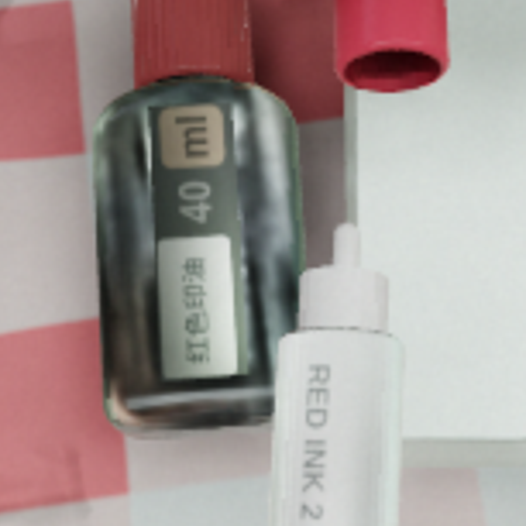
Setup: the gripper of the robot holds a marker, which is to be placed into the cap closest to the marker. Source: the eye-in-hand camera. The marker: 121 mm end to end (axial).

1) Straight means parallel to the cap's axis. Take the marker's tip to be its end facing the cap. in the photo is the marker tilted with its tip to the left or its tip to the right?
right
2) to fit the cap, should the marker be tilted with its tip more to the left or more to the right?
left
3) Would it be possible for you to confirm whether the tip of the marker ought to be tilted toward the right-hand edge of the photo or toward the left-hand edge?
It ought to be tilted toward the left-hand edge.
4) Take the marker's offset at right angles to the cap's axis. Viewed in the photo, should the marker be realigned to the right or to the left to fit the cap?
Right
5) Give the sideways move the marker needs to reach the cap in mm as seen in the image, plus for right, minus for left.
+6.0 mm
